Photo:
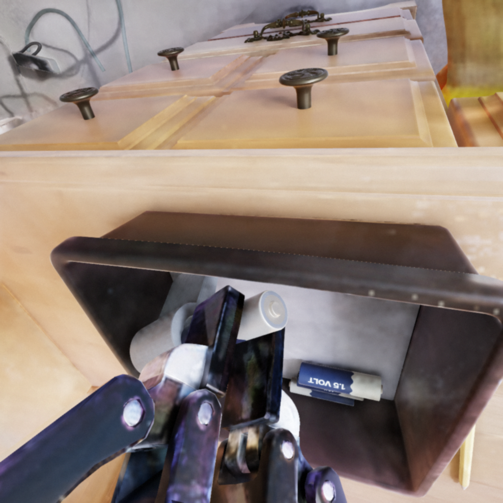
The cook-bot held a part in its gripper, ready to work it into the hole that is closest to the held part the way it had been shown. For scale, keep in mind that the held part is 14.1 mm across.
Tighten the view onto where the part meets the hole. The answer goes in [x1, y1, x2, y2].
[160, 280, 310, 430]
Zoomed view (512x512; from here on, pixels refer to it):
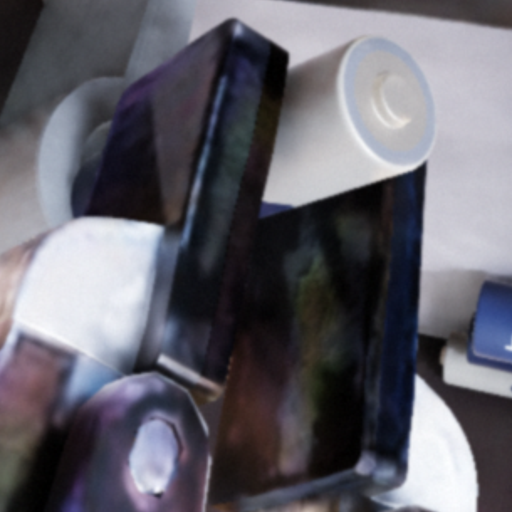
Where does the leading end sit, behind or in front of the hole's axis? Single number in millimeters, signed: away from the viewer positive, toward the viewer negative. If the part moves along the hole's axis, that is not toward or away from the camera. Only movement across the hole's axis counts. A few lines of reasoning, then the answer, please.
Leading end at [116, 204], hole at [129, 175]
Gap along the axis ≈ 0.9 mm
Pushed straight in, it lands at [113, 205]
Its miss has a component of 26.7 px toward the viewer
Scale that way ≈ 6.46 px/mm
Offset = 26.7 / 6.46 = 4.1 mm
=> -4.1
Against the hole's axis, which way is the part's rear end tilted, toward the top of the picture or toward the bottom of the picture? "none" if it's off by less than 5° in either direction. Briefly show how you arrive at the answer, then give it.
Leading end at [116, 204]
50 mm back along its center line: [396, 98]
If it were straight, that would be at [391, 87]
The difference has a component of 12.1 px toward the bottom of the picture
At about 10.22 px/mm, that's 12.1 / 10.22 = 1.2 mm
Its rear end leans asin(1.2 / 50) = 1° that way, so its leading end points toward the top of the picture
=> none
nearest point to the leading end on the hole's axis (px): [133, 173]
